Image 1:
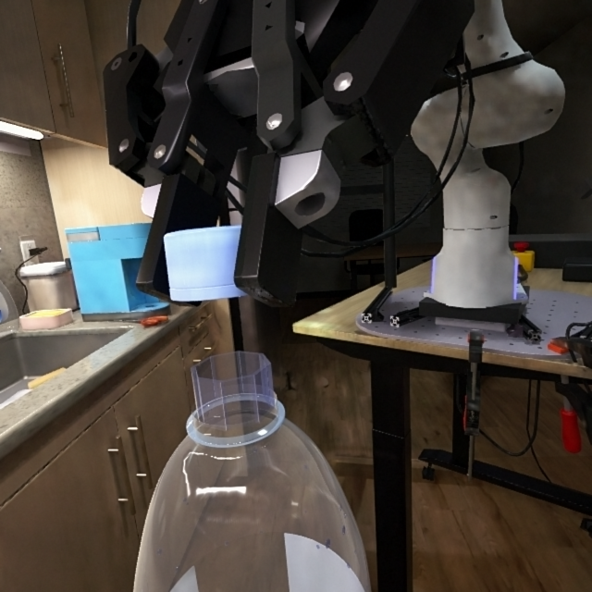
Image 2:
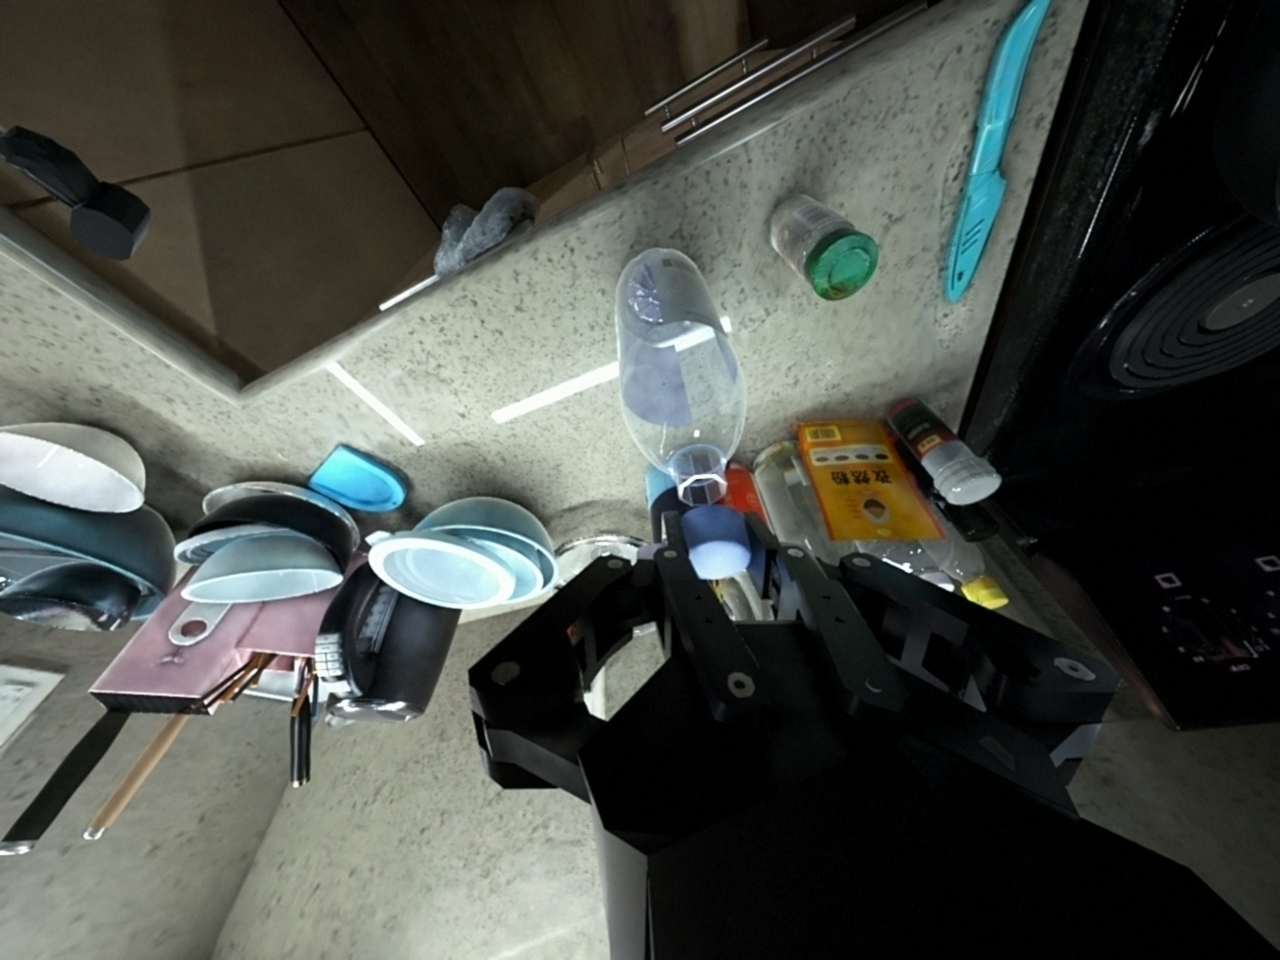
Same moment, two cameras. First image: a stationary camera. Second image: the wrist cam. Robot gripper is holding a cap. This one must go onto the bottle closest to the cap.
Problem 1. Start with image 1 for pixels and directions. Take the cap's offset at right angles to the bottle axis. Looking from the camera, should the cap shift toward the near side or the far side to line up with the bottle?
Near side
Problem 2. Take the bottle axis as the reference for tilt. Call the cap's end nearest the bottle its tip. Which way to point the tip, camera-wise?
Away from the camera.
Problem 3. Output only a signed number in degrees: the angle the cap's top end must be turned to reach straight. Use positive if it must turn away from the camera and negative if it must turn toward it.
-4.9
